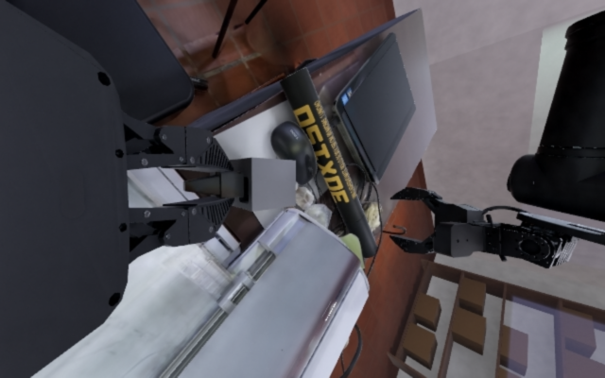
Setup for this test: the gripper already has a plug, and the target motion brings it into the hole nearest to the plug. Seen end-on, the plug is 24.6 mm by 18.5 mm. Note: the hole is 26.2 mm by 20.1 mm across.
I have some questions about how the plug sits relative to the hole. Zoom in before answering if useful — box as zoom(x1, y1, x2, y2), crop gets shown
zoom(170, 130, 270, 230)
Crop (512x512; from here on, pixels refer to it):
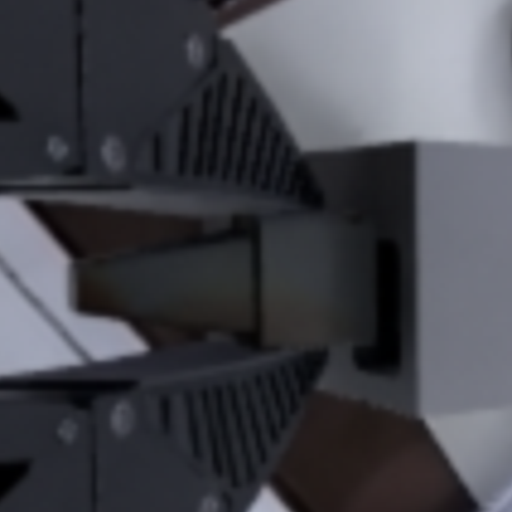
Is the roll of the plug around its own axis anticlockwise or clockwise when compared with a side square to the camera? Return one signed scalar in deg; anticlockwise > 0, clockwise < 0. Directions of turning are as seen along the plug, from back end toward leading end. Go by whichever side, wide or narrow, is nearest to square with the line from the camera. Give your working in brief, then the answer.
Across its leading end, its midline runs from (356, 213) to (358, 339)
Square to the camera, that would run from (354, 214) to (360, 340)
So it's rolled about 5° clockwise
Final answer: -5
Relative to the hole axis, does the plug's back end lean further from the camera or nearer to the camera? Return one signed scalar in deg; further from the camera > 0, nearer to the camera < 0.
+4
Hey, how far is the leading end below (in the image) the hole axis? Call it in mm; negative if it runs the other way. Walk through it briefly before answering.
Leading end at (357, 277), hole at (375, 307)
Gap along the axis ≈ 1.7 mm
Pushed straight in, it lands at (365, 277)
Its miss has a component of 30.7 px toward the top of the picture
Scale that way ≈ 5.14 px/mm
Offset = 30.7 / 5.14 = 6.0 mm
Final answer: -6.0
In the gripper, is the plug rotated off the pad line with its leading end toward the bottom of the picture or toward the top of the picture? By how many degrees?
1 degree up
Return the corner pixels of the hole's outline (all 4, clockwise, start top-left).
(350, 238), (399, 240), (400, 380), (352, 369)
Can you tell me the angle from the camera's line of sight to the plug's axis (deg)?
68
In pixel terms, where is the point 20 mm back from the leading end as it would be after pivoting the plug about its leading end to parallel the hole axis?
(253, 280)
